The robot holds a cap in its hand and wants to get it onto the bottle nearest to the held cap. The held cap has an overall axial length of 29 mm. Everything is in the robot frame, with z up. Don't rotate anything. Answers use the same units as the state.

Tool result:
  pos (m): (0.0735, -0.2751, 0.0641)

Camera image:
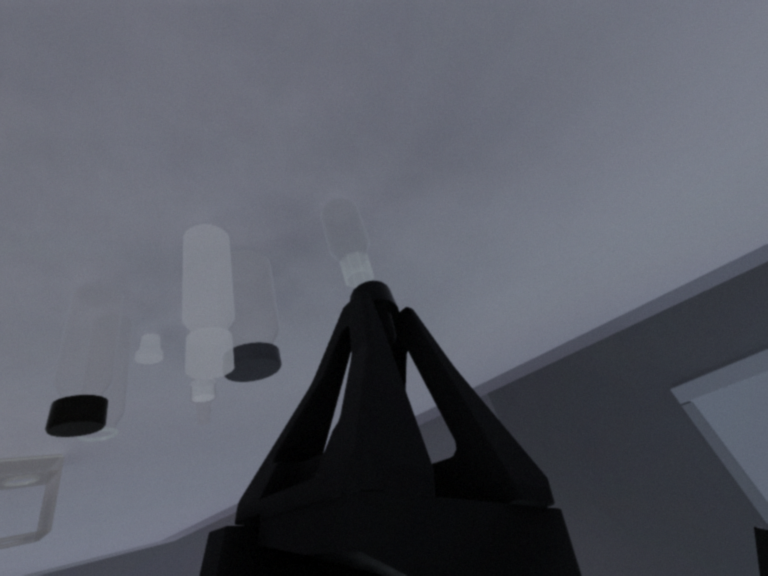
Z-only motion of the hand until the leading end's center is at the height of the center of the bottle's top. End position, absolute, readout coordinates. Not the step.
(0.0735, -0.2751, 0.0527)
